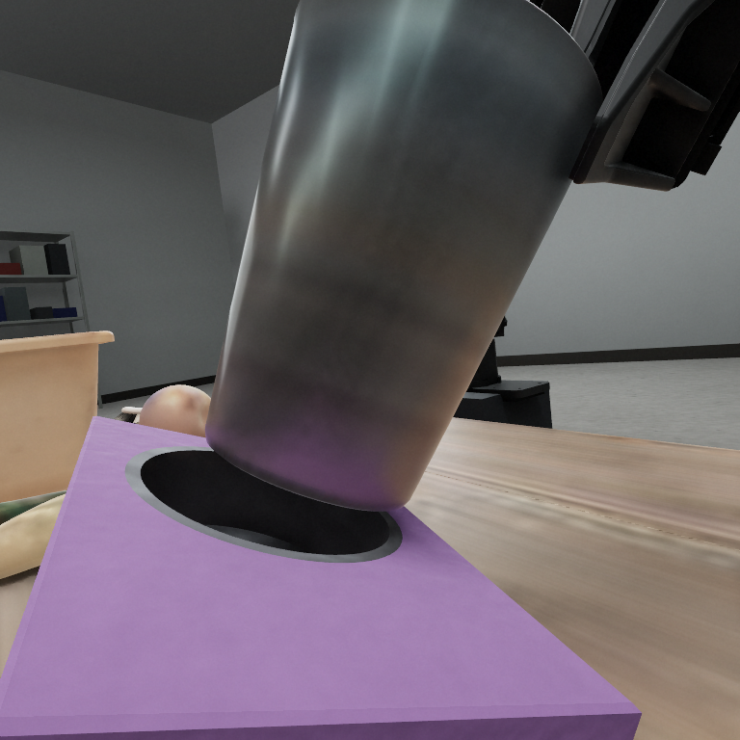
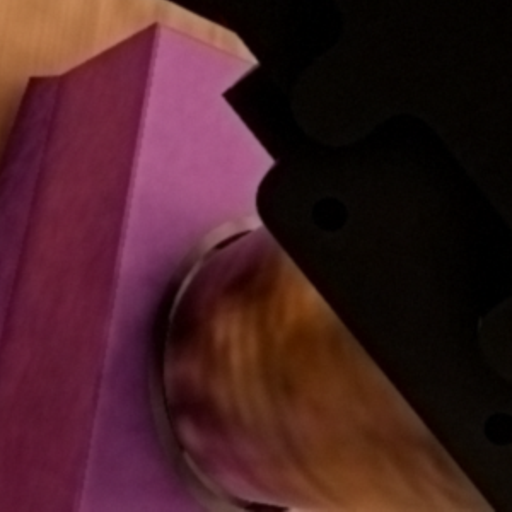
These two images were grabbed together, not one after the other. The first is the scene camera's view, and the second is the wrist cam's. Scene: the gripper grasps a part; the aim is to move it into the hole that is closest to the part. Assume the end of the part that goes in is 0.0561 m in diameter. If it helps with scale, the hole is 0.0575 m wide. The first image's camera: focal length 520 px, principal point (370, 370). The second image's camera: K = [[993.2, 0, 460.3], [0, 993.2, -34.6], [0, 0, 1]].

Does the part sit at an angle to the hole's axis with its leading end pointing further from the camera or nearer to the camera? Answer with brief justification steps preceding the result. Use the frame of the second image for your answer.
If it were straight, the part would be seen about 40° from end-on
It's seen about 37° from end-on
Its tail end leans 40 - 37 = 3° nearer to the camera, so its leading end points further from the camera
Answer: further
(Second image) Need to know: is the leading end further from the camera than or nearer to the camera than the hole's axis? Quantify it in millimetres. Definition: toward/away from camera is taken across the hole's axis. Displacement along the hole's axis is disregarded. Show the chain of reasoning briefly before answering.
The second image: leading end at (266, 363), hole at (274, 362)
The first image: leading end at (306, 470), hole at (271, 494)
Let g be the gap along the axis, d the offset away from the second image's camera, and s the offset downward in the second image
s ≈ -0.1 mm
In the second image it looks -1.7 mm out along the axis: 0.65 g + 0.76 d = -1.7
In the first image it looks 7.4 mm out along the axis: 0.95 g - 0.18 d + 0.25 s = 7.4
Solving: g = 6.4 mm, d = -7.7 mm
Answer: nearer, 7.7 mm
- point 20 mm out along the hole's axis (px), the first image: (296, 412)
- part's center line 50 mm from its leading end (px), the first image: (376, 275)
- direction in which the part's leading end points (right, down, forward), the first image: [-0.34, 0.94, -0.01]
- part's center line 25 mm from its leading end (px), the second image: (345, 346)
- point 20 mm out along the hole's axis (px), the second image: (338, 348)
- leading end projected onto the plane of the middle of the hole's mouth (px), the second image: (247, 368)
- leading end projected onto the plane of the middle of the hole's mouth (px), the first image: (298, 495)
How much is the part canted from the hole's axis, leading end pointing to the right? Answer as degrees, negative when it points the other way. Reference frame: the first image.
-2
